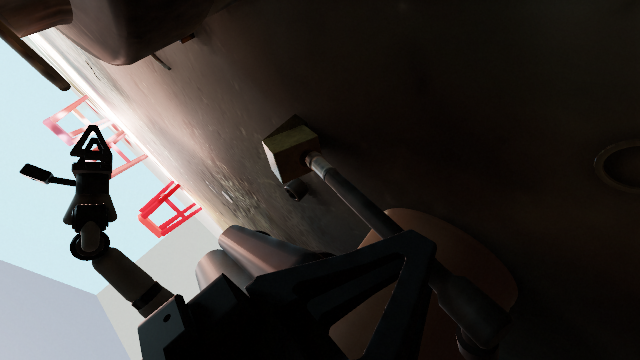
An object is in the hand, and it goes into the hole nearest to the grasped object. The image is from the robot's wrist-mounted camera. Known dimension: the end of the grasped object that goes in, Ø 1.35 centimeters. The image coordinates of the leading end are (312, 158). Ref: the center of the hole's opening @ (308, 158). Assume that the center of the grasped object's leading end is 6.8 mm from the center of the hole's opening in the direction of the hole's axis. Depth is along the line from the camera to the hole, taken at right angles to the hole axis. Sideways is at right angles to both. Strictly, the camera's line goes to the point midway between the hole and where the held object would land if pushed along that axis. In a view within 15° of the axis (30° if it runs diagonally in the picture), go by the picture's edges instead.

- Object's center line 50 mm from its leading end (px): (345, 189)
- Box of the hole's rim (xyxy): [299, 149, 316, 167]
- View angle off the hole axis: 35°
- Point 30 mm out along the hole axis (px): (325, 175)
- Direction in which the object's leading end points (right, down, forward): [-0.45, -0.46, 0.77]
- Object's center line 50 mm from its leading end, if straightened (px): (345, 189)
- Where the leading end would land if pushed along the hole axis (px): (308, 155)
